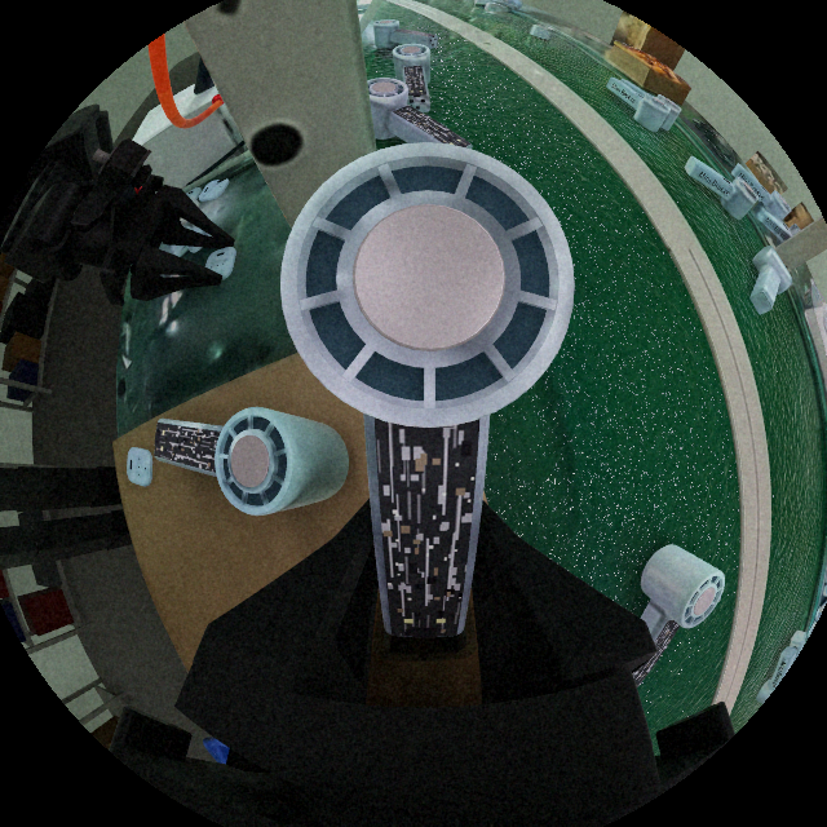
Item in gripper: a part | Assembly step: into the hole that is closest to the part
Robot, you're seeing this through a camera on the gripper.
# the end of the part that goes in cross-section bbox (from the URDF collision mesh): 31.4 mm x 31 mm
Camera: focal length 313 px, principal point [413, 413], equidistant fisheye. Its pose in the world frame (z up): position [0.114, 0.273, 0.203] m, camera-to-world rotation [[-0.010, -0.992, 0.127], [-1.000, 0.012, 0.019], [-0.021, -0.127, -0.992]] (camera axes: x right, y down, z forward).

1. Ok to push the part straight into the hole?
Not yet. Tilt the part's tail end 4 deg away from the camera, pivoting on its leading end. Then slide it straight in.
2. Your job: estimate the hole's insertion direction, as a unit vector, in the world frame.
[-0.94, 0.00, -0.35]
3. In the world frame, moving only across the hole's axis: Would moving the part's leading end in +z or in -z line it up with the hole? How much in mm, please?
0 mm
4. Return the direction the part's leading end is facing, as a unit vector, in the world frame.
[-0.91, 0.01, -0.41]
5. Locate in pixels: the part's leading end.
[424, 608]
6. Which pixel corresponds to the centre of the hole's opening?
[424, 623]
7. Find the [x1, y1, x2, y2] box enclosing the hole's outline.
[381, 595, 468, 653]
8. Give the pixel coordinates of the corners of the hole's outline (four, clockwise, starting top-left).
[387, 596], [460, 595], [468, 651], [381, 653]
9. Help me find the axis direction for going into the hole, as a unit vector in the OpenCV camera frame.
[0.02, 0.97, 0.22]
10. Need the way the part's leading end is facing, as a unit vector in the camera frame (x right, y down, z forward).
[0.01, 0.96, 0.29]
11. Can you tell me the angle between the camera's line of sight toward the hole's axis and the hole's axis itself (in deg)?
39 deg
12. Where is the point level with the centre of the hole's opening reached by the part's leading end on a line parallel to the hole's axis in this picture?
[424, 623]
